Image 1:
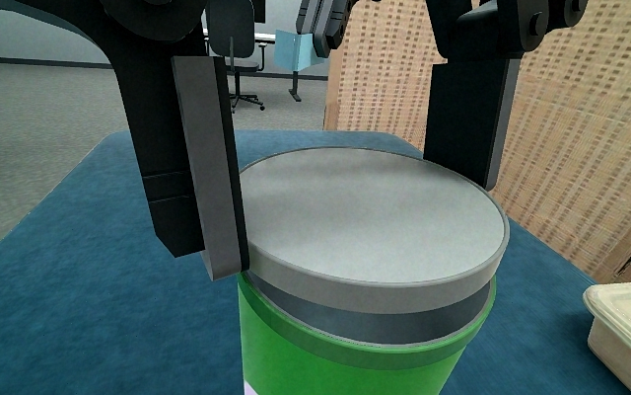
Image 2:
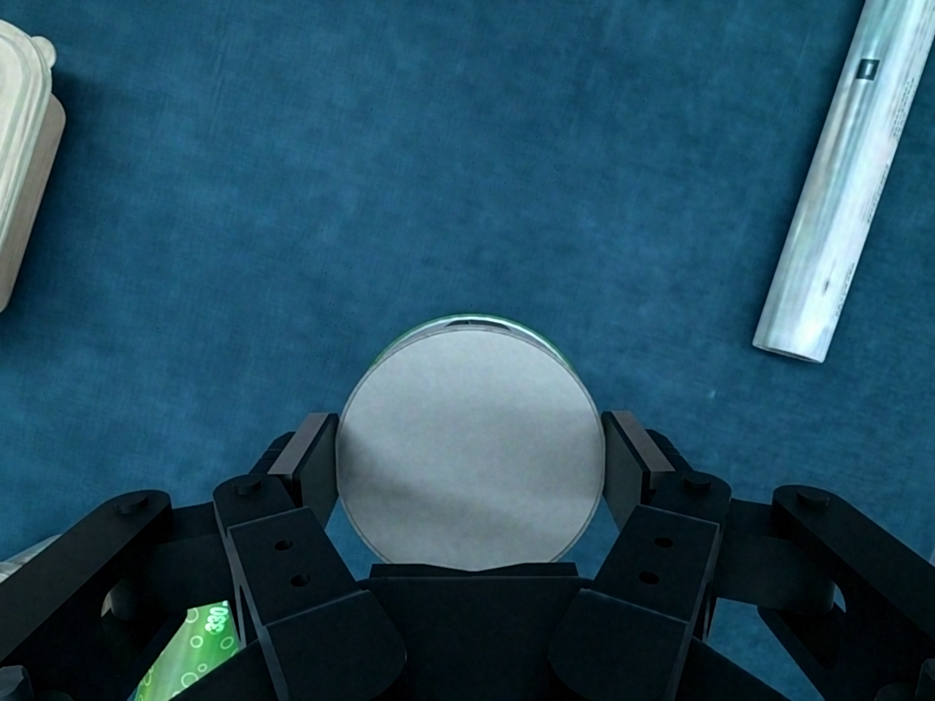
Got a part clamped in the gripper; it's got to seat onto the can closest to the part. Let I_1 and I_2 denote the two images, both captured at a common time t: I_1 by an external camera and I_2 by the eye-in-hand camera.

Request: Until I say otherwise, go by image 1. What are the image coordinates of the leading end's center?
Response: (356, 210)

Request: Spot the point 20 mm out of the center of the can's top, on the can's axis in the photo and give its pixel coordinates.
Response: (375, 166)

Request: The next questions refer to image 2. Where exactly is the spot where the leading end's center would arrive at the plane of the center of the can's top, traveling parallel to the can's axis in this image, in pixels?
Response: (470, 450)

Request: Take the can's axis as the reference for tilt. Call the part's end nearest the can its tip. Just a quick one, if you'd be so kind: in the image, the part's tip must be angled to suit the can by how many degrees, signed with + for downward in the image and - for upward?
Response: +4°

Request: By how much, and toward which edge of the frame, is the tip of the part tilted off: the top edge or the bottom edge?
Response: 4° toward the top edge

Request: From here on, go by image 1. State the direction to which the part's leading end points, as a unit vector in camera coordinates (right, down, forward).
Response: [-0.04, 0.88, 0.47]

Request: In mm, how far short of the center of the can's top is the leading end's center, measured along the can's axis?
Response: 5.1 mm

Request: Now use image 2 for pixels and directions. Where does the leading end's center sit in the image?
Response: (470, 454)

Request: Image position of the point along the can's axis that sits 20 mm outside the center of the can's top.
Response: (469, 454)

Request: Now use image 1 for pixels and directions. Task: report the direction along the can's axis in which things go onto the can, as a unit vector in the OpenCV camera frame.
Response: [-0.09, 0.86, 0.51]

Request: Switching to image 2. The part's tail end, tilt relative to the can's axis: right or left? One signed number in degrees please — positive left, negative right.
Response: -1

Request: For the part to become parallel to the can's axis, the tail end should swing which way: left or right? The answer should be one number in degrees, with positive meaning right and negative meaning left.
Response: -1

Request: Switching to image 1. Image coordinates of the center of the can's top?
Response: (361, 233)

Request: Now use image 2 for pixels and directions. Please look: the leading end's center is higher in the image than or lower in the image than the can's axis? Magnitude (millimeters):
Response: lower, 3.7 mm

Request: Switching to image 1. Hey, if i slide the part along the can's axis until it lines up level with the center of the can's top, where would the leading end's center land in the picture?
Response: (353, 225)

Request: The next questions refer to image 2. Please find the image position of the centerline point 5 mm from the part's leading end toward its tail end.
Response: (470, 460)

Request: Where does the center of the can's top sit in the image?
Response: (471, 437)

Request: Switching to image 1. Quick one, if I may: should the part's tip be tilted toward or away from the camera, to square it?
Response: Away
